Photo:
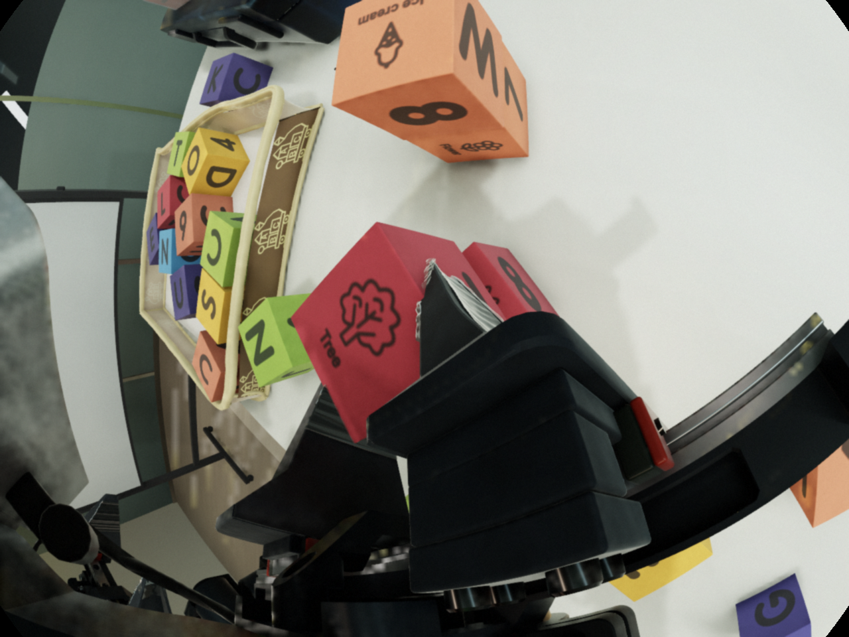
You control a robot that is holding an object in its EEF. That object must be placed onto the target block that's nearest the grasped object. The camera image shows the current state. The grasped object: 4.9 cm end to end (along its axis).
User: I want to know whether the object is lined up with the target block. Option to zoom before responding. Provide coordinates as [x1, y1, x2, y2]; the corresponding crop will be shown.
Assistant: [330, 120, 670, 460]
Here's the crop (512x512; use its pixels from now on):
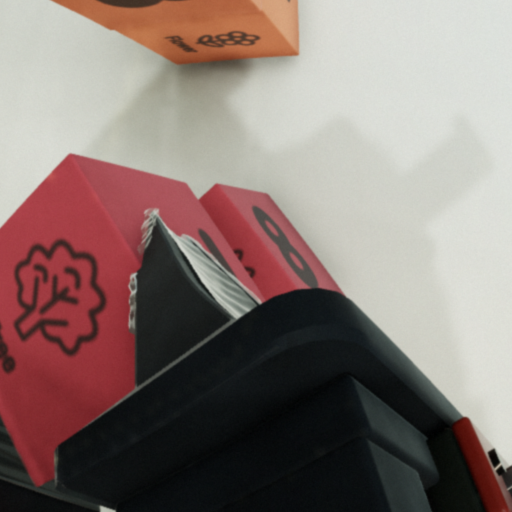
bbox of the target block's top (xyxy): [101, 181, 327, 422]
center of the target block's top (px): (205, 306)
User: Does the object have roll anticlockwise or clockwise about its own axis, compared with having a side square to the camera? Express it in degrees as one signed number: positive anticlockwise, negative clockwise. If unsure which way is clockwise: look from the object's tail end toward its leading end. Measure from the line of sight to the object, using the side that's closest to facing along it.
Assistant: 23.7
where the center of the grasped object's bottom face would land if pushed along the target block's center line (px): (183, 305)
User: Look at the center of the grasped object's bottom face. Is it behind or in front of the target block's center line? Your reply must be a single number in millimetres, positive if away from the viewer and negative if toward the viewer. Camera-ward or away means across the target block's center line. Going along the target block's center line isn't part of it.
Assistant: 6
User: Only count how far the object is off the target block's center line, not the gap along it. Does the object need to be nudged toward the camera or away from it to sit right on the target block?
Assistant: Toward it
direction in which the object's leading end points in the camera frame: [0.51, -0.07, 0.85]
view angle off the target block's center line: 24.7°
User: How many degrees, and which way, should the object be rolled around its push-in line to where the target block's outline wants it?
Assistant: 2.4° counterclockwise.
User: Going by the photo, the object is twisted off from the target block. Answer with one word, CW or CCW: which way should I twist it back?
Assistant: CCW
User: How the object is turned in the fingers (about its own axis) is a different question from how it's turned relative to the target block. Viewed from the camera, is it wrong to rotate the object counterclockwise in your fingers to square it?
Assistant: No
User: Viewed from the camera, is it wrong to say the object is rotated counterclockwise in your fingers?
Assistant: Yes
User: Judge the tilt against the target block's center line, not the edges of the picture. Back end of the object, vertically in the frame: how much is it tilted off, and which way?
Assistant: 3.2°, up
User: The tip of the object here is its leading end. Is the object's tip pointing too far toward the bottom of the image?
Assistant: Yes
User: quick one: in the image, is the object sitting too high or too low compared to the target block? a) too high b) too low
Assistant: a
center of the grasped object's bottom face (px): (168, 310)
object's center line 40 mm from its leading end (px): (77, 327)
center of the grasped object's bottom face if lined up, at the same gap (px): (190, 311)
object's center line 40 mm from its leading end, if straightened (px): (79, 337)
